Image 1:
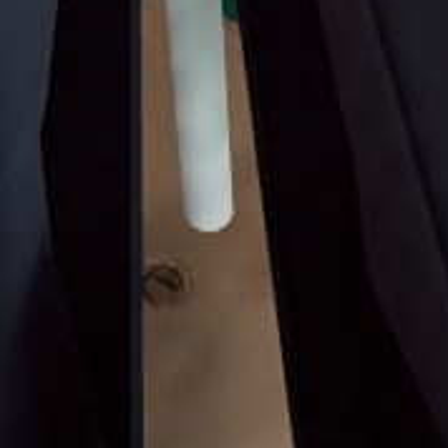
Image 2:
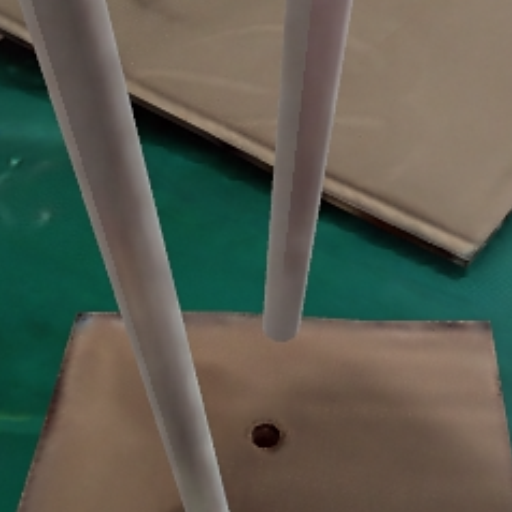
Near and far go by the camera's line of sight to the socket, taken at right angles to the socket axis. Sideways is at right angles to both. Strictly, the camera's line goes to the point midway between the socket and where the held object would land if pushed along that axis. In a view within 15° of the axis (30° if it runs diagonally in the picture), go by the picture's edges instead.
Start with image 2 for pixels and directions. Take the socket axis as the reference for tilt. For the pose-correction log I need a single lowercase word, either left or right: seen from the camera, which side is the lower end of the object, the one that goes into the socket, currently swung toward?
left

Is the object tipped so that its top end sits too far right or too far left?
right

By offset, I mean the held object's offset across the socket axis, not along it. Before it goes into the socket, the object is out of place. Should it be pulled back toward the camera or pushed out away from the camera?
Pulled back

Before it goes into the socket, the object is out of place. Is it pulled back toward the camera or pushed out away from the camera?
Pushed out

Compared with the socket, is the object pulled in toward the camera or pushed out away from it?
Pushed out

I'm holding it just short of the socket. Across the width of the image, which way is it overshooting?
To the right.

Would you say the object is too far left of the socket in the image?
No

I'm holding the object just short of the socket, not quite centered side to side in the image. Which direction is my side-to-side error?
Rightward.

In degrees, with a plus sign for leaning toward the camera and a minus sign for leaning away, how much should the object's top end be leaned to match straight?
-15°
